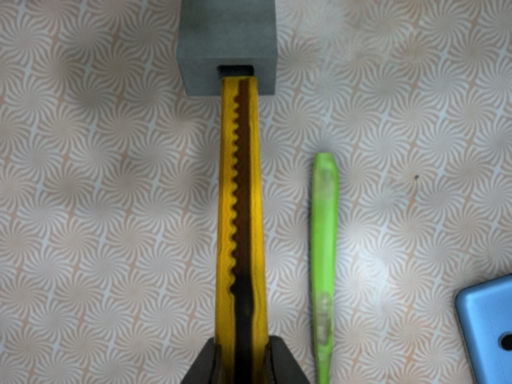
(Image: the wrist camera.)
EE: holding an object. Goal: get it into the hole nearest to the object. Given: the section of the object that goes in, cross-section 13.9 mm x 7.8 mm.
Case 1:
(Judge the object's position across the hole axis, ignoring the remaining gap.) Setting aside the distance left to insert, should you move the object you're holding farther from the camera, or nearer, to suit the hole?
Nearer
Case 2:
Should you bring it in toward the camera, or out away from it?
In toward the camera
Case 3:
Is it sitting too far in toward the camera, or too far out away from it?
Too far out away from it
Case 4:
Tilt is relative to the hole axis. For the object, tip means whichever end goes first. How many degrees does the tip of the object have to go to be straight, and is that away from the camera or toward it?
7°, toward the camera
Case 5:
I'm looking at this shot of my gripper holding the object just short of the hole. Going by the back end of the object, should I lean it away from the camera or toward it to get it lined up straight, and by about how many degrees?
Away from the camera, 7°
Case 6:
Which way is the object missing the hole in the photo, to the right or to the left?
It's missing it to the right.
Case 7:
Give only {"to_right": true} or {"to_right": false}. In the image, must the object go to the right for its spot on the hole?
{"to_right": false}
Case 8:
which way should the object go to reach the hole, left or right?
left
